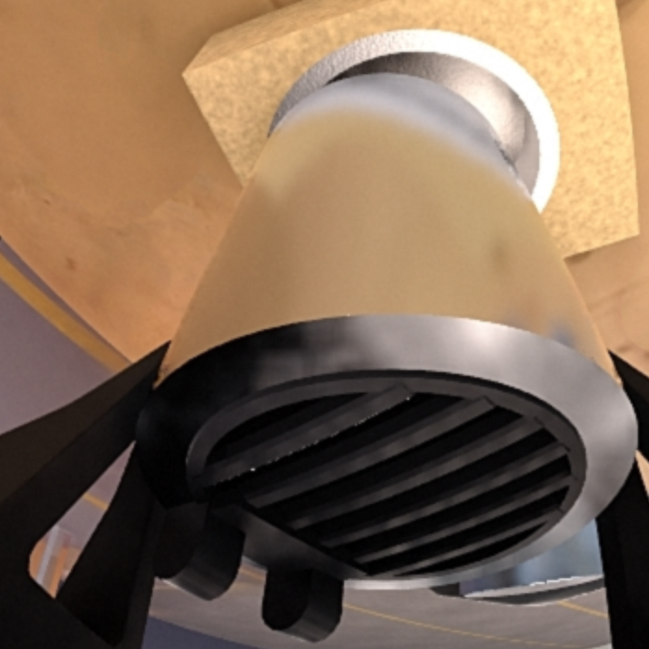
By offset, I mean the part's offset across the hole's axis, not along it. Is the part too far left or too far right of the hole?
left
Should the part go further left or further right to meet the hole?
right
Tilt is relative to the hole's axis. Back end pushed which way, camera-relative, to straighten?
Away from the camera.
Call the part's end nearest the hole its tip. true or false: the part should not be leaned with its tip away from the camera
true
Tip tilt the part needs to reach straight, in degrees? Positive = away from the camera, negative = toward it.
-9°
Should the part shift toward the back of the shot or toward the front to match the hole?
Toward the front
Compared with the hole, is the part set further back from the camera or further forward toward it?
Further back
